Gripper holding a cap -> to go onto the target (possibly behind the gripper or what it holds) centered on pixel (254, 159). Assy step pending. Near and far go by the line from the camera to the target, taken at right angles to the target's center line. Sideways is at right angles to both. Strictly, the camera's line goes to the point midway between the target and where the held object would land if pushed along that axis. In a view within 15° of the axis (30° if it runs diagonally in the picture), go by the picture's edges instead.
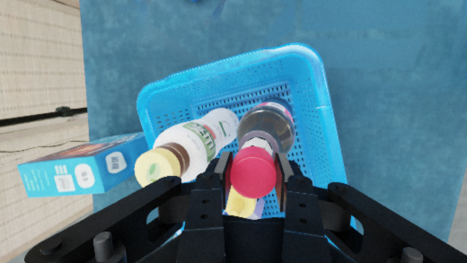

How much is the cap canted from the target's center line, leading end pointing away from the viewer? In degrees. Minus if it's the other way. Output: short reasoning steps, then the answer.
Leading end at (253, 166)
20 mm back along its center line: (253, 177)
If it were straight, that would be at (248, 177)
The difference has a component of 1.9 px toward the viewer
At about 1.43 px/mm, that's 1.9 / 1.43 = 1.3 mm
Its rear end leans asin(1.3 / 20) = 4° that way, so its leading end points away from the viewer
=> 4

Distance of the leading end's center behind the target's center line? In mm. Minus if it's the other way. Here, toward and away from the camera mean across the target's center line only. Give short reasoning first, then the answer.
Leading end at (253, 166), target at (254, 159)
Gap along the axis ≈ 4.5 mm
Pushed straight on, it lands at (254, 163)
Its miss has a component of 4.0 px away from the viewer
Scale that way ≈ 1.26 px/mm
Offset = 4.0 / 1.26 = 3.2 mm
=> 3.2

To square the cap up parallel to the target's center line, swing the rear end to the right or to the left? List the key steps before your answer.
Leading end at (253, 166)
20 mm back along its center line: (253, 177)
If it were straight, that would be at (248, 177)
The difference has a component of 4.6 px to the right
At about 1.58 px/mm, that's 4.6 / 1.58 = 2.9 mm
Its rear end leans asin(2.9 / 20) = 8° that way, so its leading end points to the left
=> Left
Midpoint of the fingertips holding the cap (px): (253, 169)
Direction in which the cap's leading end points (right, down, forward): [0.04, -0.17, 0.99]
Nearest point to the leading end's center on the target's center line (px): (253, 161)
